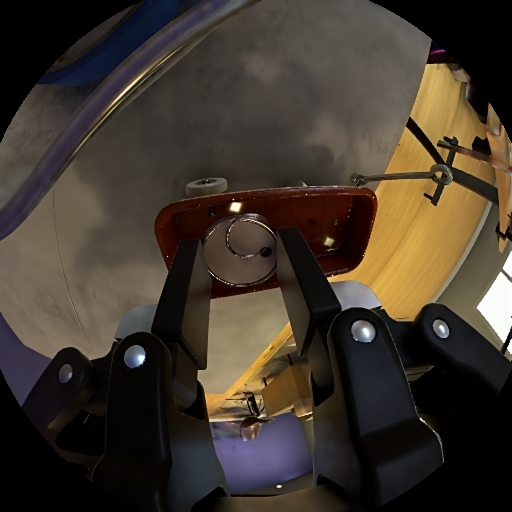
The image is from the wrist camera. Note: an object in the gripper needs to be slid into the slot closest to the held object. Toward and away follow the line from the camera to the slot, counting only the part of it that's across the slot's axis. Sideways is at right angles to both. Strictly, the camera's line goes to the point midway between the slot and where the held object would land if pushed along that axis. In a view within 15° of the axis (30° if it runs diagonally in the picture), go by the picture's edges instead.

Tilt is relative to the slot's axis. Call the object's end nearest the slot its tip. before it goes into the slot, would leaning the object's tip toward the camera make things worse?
no

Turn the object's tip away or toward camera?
toward

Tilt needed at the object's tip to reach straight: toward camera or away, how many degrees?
Toward, 2°

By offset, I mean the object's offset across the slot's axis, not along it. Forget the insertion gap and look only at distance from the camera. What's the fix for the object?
Move it away from the camera.

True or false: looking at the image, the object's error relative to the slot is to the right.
False

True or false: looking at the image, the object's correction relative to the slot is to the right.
True

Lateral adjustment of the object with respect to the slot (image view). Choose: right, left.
Right

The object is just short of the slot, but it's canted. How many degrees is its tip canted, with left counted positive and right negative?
-5°
